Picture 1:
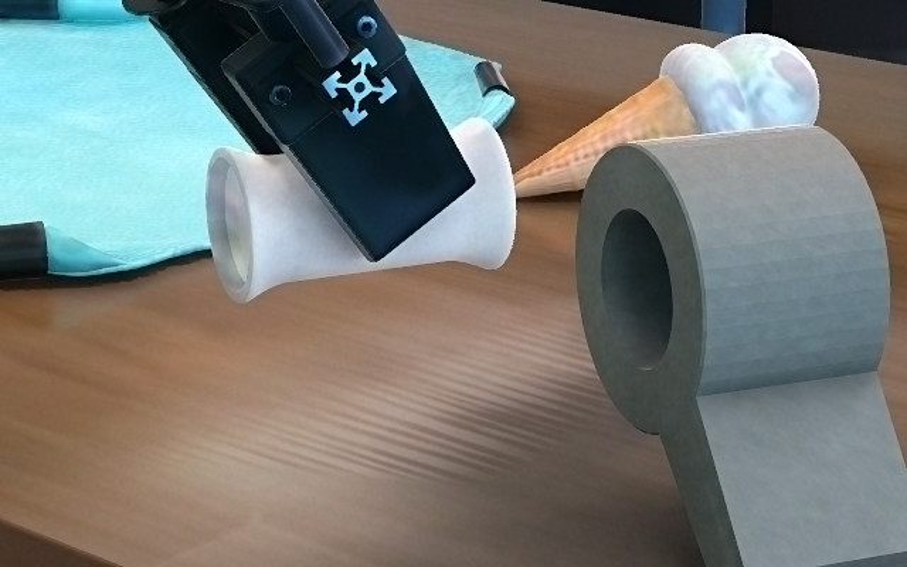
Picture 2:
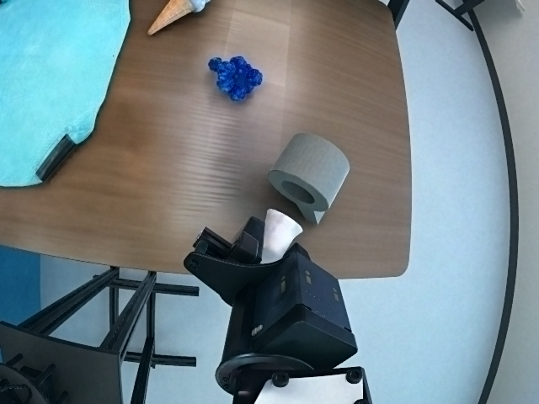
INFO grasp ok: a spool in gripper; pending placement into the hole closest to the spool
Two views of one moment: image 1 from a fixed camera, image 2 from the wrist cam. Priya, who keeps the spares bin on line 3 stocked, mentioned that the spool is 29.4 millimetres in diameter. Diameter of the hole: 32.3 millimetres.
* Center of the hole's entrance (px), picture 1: [635, 289]
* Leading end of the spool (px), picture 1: [486, 193]
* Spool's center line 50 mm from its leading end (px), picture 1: [239, 223]
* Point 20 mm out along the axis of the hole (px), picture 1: [544, 300]
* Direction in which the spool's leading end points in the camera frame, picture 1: [0.93, -0.13, 0.35]
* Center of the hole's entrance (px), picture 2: [297, 192]
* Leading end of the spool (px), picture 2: [285, 220]
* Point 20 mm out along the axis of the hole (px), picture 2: [285, 212]
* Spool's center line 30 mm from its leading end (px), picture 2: [263, 255]
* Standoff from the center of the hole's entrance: 31 mm
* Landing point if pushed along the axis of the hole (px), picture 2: [305, 186]
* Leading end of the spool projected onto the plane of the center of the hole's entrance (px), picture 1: [630, 177]
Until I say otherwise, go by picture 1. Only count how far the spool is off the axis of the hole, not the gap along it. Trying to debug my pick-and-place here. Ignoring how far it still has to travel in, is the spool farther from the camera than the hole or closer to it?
Closer
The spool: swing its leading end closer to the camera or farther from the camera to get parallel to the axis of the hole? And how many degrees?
Farther, 1°
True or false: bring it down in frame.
True
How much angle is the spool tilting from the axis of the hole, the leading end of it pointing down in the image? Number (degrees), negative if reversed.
-1
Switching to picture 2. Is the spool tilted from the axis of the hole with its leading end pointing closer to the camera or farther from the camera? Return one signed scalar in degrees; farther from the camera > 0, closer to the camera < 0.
-1
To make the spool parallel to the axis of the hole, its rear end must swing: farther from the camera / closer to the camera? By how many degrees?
Closer, 1°
